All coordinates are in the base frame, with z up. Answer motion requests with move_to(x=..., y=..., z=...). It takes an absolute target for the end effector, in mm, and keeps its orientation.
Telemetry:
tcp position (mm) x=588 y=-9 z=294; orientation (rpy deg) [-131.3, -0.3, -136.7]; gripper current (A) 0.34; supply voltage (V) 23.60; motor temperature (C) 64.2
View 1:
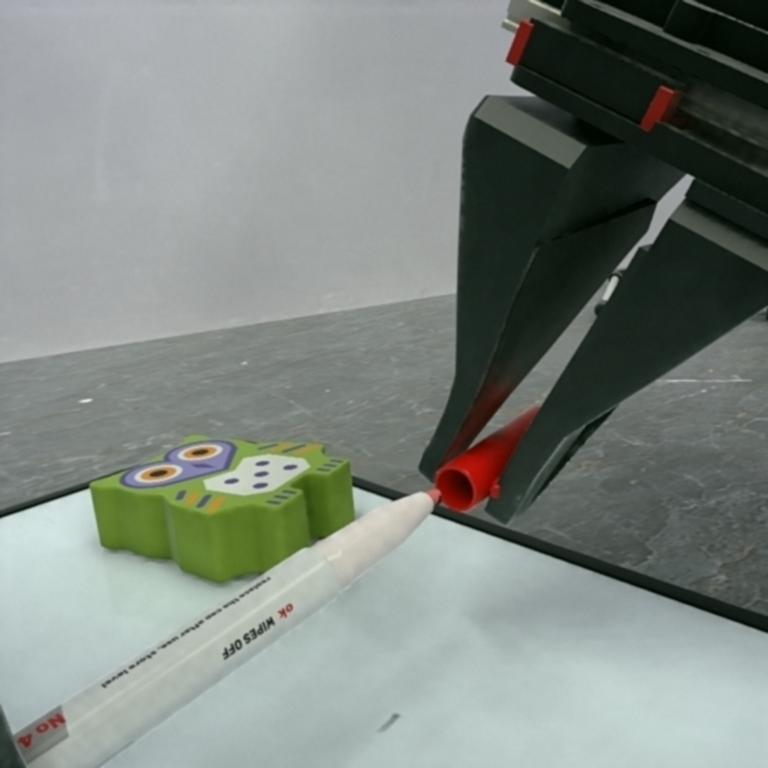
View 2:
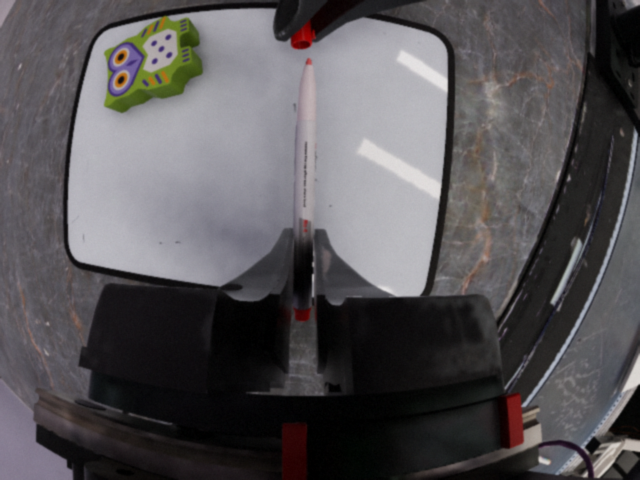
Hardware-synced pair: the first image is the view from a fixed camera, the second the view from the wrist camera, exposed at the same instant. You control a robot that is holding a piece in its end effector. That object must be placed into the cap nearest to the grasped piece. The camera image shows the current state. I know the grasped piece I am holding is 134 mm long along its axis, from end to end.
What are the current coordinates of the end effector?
x=588 y=-9 z=294
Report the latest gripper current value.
0.34 A
